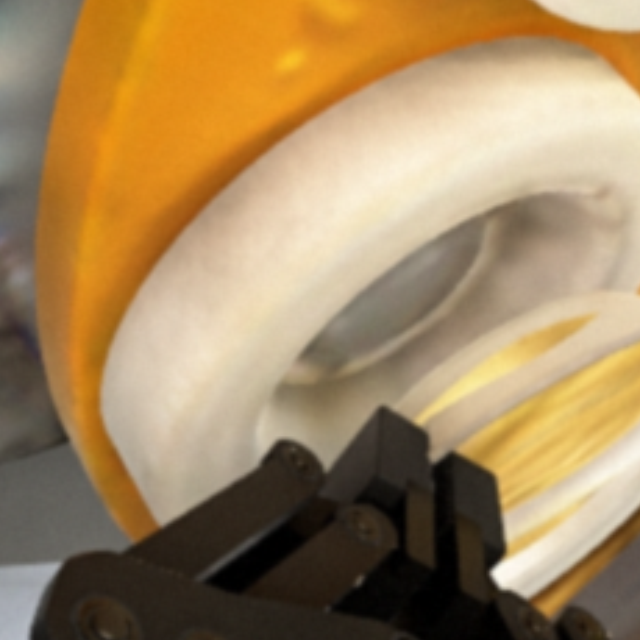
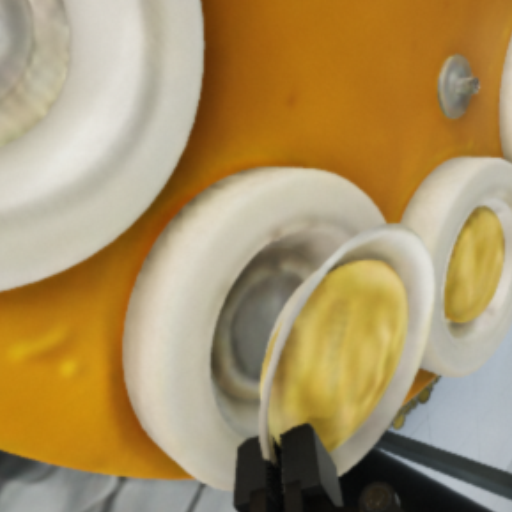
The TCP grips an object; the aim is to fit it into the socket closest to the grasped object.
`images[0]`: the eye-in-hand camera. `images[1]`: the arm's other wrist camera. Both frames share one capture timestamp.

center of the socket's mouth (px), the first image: x=444, y=345
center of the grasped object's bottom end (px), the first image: x=503, y=378
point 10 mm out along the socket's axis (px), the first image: x=478, y=392
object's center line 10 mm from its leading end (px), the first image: x=535, y=433
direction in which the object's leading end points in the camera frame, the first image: [-0.49, -0.73, 0.48]
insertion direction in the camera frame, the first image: [-0.57, -0.64, 0.51]
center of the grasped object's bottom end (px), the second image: x=321, y=341
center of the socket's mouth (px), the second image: x=303, y=337
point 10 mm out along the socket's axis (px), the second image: x=326, y=346
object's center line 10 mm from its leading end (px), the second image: x=349, y=354
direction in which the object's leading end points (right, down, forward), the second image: [-0.71, -0.30, 0.64]
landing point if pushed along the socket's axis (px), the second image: x=291, y=329
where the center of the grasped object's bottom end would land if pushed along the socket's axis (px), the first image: x=459, y=319
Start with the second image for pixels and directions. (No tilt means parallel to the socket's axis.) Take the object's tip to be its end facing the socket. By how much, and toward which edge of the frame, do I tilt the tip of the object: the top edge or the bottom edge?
4° toward the bottom edge
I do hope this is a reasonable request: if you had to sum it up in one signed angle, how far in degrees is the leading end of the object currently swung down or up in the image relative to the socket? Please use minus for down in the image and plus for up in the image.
+4°
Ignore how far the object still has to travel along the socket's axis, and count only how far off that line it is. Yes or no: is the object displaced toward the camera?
Yes
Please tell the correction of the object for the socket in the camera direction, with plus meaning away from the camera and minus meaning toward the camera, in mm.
+6.6 mm
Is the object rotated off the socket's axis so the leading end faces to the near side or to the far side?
near side
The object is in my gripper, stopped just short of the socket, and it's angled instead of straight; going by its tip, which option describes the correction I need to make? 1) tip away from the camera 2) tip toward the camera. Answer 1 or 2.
1
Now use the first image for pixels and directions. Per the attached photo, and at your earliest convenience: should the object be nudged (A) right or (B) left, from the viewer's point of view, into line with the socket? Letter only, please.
B
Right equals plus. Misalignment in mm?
4.4 mm
